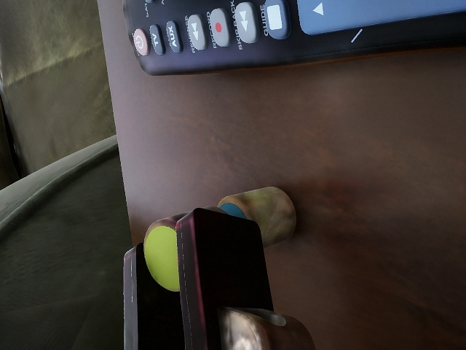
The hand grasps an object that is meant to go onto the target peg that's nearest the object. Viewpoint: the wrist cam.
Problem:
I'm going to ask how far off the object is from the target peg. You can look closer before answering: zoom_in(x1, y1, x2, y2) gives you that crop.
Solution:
zoom_in(140, 150, 290, 300)
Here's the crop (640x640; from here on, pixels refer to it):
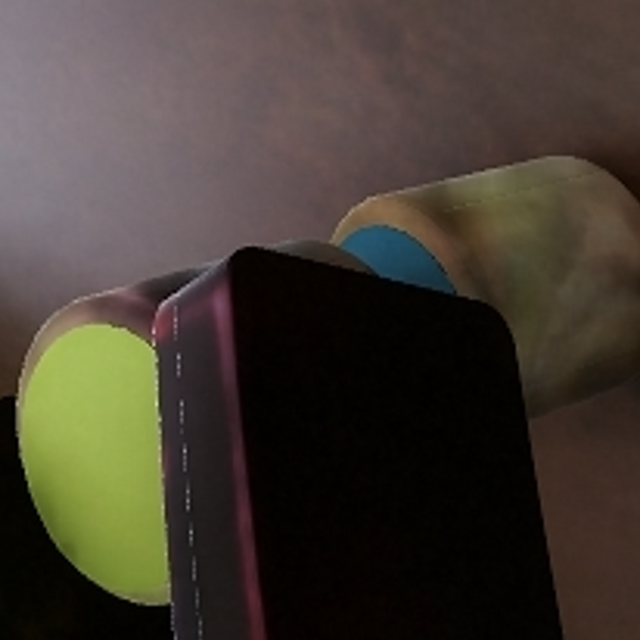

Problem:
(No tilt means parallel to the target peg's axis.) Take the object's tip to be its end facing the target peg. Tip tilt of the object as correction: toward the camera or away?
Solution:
As correction, the tip should be tilted 9.6° toward the camera.

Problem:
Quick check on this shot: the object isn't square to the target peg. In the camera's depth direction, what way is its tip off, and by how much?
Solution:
Away from the camera, 9.6°

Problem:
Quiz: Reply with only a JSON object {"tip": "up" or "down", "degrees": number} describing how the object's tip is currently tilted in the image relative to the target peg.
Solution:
{"tip": "up", "degrees": 2.4}

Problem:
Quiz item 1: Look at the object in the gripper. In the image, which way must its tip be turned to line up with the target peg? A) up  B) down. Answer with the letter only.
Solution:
B
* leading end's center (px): (327, 373)
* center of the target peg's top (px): (395, 326)
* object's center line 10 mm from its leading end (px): (222, 413)
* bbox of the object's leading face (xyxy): [226, 236, 438, 509]
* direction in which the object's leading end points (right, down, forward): [0.62, -0.13, 0.77]
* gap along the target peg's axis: 6.6 mm
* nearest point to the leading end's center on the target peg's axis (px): (322, 348)
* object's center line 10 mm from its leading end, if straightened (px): (205, 411)
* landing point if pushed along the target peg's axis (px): (400, 351)
